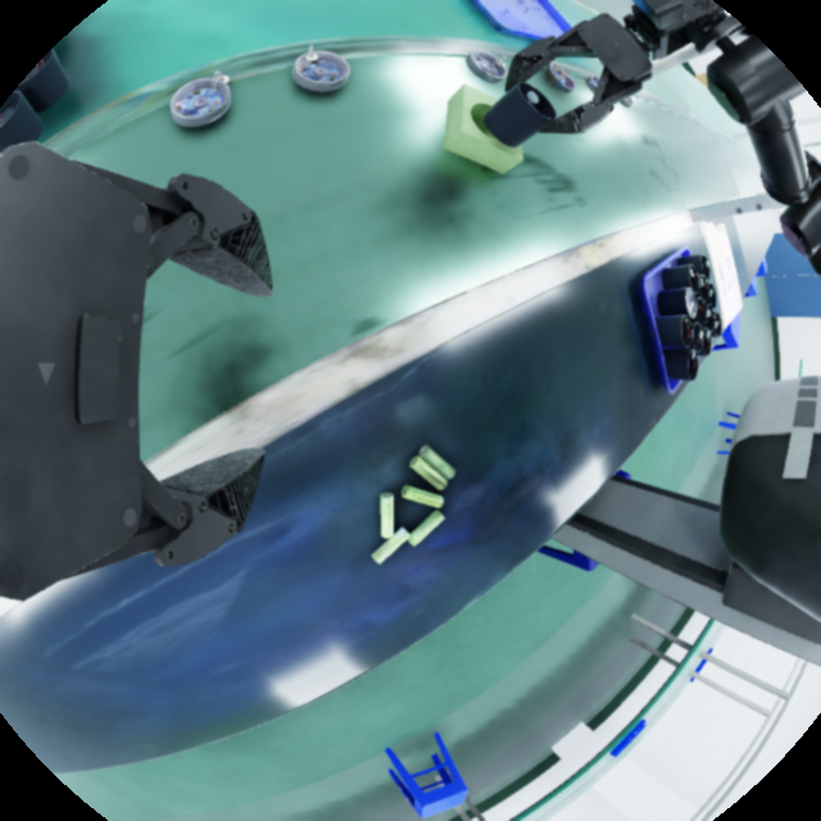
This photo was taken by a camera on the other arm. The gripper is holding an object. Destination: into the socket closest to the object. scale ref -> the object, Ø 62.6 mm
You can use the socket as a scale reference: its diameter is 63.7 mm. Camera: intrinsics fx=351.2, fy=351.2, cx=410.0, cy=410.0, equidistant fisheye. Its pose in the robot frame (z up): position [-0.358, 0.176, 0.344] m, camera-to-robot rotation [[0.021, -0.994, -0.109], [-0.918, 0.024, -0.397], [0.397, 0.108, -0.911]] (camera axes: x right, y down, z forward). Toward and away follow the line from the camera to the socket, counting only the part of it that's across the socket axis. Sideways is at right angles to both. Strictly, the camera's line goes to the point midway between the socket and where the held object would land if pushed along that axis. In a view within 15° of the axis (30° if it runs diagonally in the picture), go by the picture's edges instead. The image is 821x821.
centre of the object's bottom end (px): [501, 129]
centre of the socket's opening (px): [491, 121]
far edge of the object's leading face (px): [509, 123]
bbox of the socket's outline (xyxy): [470, 103, 511, 140]
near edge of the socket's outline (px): [480, 130]
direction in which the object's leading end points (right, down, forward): [-0.46, 0.03, 0.89]
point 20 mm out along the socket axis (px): [500, 113]
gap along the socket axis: 5.0 mm
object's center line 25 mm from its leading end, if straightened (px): [513, 120]
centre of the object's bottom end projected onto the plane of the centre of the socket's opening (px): [499, 131]
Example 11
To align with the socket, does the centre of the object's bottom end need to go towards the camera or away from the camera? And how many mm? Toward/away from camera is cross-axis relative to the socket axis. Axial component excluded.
Hard to tell from this view: probably between 6.0 mm towards and 7.0 mm away. I'd look again from closer, or from another side.
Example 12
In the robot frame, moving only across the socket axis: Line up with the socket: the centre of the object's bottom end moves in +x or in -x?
+x
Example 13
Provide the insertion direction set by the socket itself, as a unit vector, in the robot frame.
[0.00, 0.00, -1.00]
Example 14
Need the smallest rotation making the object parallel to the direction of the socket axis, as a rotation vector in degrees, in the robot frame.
[-4, -8, 0]
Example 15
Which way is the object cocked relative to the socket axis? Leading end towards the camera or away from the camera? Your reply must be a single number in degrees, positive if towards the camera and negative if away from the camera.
9
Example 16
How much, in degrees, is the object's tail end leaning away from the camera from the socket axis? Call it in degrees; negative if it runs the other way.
9
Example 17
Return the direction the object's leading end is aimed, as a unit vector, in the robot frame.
[-0.14, 0.07, -0.99]
